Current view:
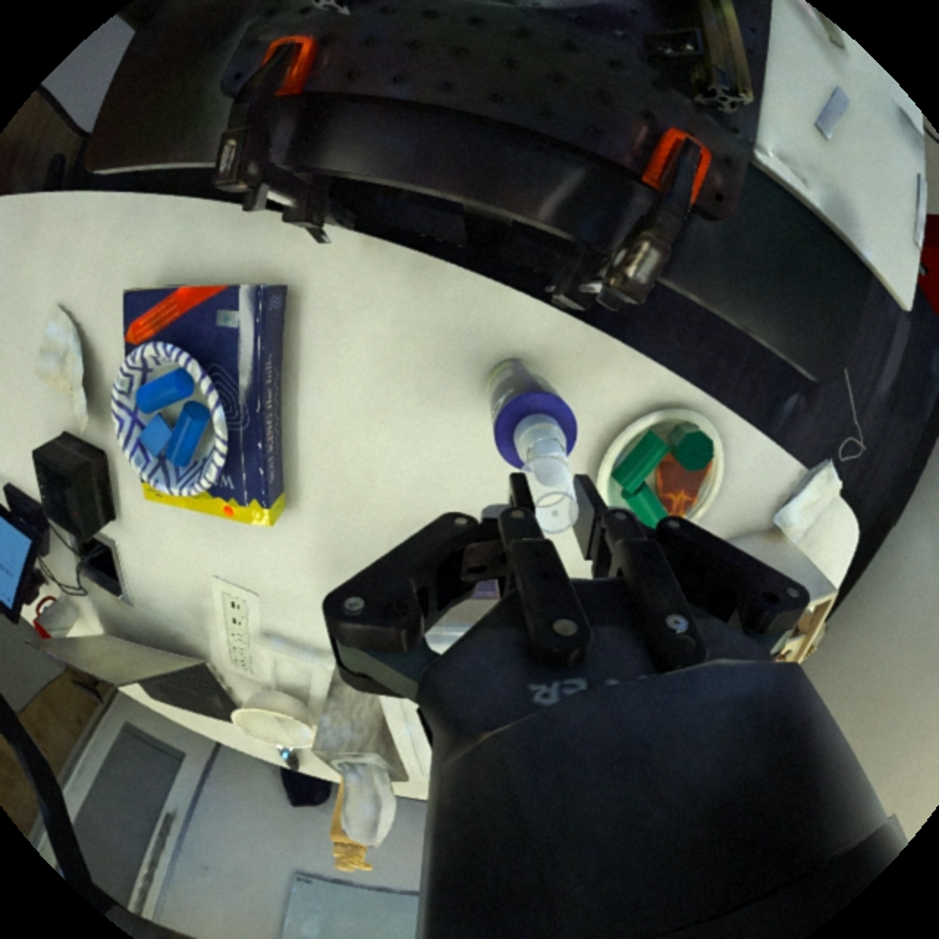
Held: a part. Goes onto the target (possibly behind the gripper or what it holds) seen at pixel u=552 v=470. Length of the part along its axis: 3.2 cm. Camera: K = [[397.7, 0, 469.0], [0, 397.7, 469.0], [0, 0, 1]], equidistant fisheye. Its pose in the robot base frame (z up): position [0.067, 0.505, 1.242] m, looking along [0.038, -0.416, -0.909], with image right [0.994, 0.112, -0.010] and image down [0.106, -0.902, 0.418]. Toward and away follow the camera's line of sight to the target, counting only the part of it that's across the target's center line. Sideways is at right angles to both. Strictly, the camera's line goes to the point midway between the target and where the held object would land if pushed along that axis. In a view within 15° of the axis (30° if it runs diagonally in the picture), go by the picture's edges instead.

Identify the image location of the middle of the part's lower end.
(543, 482)
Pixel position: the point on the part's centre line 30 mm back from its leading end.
(554, 511)
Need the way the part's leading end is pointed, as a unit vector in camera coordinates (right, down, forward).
[0.03, -0.36, 0.93]
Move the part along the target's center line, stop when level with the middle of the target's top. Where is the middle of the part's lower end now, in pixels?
(542, 477)
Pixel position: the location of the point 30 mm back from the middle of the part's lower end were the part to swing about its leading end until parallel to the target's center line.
(555, 515)
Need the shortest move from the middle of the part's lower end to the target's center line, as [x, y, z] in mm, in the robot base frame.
[4.2, 4.2, 0.0]
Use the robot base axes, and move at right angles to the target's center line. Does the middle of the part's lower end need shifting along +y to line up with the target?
yes
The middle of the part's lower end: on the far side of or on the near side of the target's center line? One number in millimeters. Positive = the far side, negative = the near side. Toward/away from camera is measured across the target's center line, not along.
+1
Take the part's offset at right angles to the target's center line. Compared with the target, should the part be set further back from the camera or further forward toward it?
Further forward
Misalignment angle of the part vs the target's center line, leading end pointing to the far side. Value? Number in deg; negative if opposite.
+4
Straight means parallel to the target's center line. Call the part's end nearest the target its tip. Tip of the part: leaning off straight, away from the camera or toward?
Away
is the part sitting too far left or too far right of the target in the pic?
too far left
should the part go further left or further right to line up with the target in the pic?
further right
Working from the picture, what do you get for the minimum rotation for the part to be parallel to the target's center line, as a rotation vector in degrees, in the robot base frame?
[3, 1, 0]
